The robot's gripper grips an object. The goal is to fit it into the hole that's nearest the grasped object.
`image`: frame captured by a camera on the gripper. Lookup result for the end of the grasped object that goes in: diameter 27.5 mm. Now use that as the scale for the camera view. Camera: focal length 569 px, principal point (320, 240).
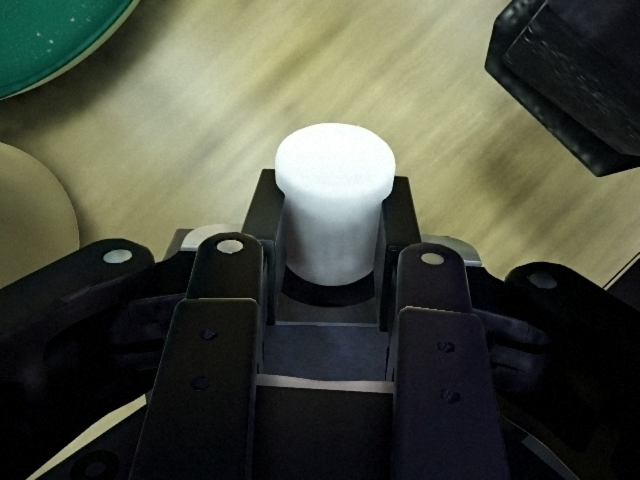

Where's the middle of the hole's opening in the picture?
(328, 274)
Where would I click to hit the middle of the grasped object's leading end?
(330, 252)
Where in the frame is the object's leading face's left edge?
(281, 249)
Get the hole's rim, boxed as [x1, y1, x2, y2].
[271, 246, 385, 307]
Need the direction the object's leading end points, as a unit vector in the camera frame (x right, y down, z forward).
[-0.02, 0.71, 0.70]
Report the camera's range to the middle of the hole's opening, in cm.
15.1 cm
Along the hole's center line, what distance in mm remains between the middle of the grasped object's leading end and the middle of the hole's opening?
4 mm
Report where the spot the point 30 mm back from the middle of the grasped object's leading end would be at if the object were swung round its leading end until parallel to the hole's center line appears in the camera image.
(335, 144)
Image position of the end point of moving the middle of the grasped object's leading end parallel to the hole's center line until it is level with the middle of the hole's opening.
(329, 265)
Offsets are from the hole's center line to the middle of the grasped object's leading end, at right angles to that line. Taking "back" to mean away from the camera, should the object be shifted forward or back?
forward
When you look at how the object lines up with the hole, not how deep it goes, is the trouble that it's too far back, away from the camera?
Yes
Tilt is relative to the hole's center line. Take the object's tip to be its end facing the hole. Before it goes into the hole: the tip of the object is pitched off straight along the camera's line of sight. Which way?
Away from the lens
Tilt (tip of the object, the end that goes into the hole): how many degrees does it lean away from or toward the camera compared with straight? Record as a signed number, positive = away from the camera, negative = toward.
16°
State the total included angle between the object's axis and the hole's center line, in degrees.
16°
